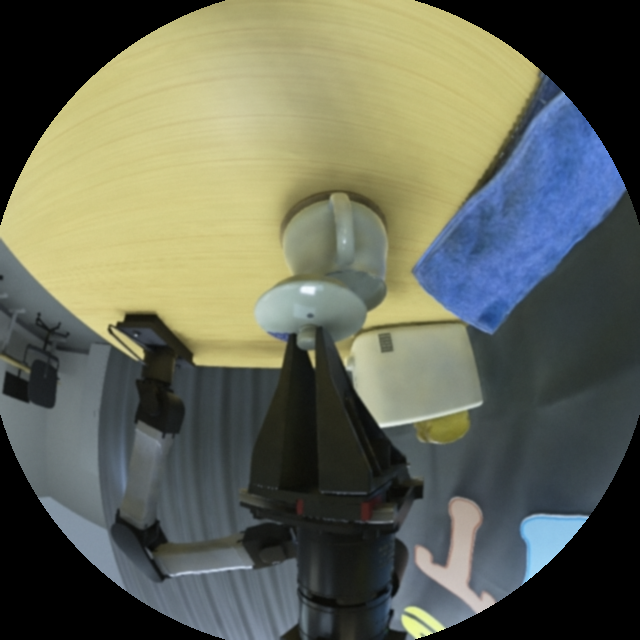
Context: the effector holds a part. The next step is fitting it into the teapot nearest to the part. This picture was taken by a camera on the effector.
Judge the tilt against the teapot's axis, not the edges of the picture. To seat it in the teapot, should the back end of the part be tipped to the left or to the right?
right
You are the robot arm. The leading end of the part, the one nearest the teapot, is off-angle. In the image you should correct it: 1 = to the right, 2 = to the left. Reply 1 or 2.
2
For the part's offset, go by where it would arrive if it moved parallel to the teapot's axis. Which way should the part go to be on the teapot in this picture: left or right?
right
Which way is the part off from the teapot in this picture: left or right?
left
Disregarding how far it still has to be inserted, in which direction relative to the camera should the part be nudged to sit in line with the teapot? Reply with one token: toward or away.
away
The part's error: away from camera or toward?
Toward the camera.
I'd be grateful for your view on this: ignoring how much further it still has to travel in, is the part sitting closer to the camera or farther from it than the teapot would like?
closer
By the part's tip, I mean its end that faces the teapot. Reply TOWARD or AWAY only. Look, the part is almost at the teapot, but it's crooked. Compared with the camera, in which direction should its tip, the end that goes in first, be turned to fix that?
TOWARD
